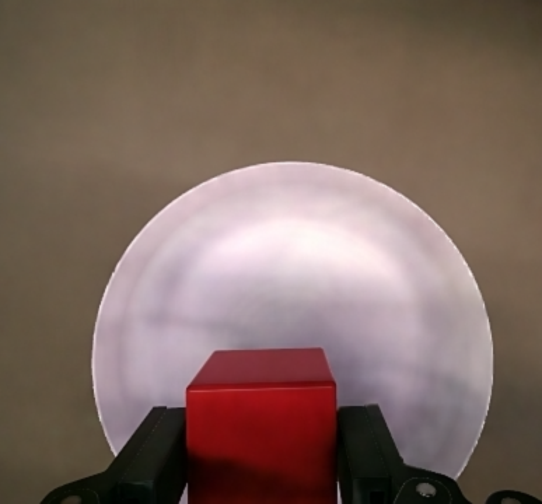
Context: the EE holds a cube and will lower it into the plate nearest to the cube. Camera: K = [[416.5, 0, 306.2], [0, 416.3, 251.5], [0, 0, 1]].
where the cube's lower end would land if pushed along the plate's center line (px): (271, 397)
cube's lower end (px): (269, 404)
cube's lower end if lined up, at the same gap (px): (289, 364)
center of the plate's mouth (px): (290, 359)
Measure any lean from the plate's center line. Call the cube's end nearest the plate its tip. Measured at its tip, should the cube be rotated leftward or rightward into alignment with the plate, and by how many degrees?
Rightward, 3°
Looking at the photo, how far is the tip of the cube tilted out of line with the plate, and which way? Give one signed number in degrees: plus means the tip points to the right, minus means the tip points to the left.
-3°
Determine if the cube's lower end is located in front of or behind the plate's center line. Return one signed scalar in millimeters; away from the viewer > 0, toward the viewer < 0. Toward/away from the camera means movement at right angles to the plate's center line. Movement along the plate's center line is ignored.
19
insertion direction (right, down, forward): [0.00, 0.01, 1.00]
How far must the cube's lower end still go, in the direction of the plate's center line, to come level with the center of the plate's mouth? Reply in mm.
Hard to tell when looking along the axis: roughly 0 to 16 mm. A look from the side would settle it.
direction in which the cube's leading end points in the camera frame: [-0.05, 0.00, 1.00]
